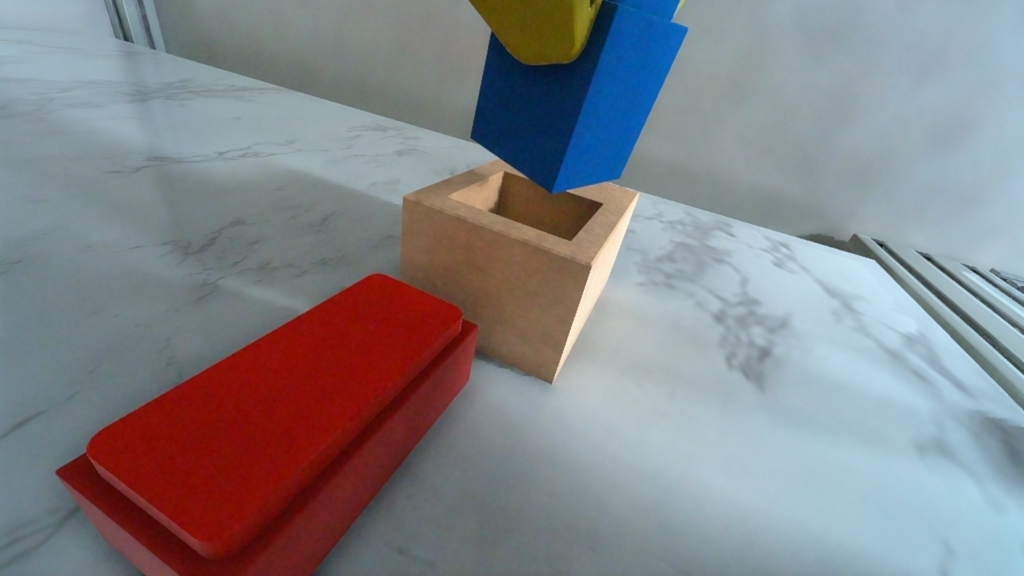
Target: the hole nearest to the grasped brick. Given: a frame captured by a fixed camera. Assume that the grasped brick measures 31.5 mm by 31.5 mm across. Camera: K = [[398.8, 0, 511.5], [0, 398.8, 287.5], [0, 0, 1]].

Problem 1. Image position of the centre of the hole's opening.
(531, 200)

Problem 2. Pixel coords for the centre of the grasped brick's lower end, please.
(546, 159)

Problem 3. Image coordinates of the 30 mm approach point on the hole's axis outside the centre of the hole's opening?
(556, 90)

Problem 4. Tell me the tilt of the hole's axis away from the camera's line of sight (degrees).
70°

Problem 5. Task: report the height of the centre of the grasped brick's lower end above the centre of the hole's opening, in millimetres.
12.5 mm

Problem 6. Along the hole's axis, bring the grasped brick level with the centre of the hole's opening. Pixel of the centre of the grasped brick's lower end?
(537, 201)

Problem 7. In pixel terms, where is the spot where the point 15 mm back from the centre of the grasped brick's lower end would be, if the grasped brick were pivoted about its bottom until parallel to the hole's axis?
(559, 101)

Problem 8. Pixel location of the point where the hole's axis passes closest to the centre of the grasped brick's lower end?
(541, 158)

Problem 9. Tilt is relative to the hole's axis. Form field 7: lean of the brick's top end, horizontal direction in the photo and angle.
Right, 5°

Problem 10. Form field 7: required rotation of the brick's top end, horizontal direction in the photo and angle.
Left, 5°

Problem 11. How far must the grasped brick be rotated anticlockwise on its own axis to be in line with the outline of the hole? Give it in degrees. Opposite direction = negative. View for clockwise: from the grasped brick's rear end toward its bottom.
20

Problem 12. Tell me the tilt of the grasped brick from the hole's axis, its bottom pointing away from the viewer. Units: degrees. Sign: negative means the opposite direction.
6

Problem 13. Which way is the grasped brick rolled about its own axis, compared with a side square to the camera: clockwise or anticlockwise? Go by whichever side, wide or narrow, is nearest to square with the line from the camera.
clockwise

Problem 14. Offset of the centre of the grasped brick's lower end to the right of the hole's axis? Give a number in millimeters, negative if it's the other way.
1.6

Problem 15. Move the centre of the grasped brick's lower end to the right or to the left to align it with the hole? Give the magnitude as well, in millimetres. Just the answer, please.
left, 1.6 mm

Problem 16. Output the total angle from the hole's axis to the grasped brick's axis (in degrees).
8°
